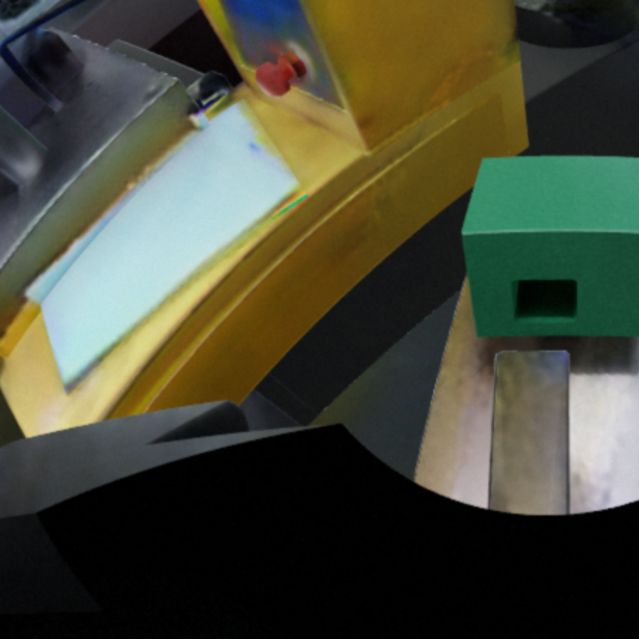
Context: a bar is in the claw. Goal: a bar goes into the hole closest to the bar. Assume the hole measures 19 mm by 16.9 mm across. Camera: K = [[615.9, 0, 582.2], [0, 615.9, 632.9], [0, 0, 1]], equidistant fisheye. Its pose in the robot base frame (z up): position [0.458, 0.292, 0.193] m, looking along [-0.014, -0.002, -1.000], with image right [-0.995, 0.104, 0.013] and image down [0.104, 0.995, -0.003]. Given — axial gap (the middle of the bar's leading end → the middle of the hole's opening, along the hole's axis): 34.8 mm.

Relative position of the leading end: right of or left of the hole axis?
left
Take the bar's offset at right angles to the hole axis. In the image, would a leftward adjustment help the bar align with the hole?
No
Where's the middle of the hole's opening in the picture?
x=544, y=301
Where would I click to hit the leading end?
x=533, y=366
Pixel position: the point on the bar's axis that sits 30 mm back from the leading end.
x=531, y=470
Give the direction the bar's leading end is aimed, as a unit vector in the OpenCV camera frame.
[-0.01, -0.98, 0.18]
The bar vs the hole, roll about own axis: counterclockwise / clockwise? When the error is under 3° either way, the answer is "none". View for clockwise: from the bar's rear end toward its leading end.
none
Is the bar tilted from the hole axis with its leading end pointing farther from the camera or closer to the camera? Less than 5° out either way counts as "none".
closer
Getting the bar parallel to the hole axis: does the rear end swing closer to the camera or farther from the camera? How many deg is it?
closer, 11.3°
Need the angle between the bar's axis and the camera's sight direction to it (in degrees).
54.9°
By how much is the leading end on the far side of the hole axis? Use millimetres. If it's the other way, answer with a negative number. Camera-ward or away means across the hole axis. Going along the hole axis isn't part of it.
-5.3
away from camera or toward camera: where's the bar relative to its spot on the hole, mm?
toward camera, 5.3 mm
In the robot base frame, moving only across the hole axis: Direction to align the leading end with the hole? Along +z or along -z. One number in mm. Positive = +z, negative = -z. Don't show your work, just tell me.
-5.1
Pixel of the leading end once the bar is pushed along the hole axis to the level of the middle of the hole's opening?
x=539, y=287
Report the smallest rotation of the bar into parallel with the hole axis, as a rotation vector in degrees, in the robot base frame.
[11, -1, -1]
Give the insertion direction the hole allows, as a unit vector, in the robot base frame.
[-0.10, -0.93, -0.37]
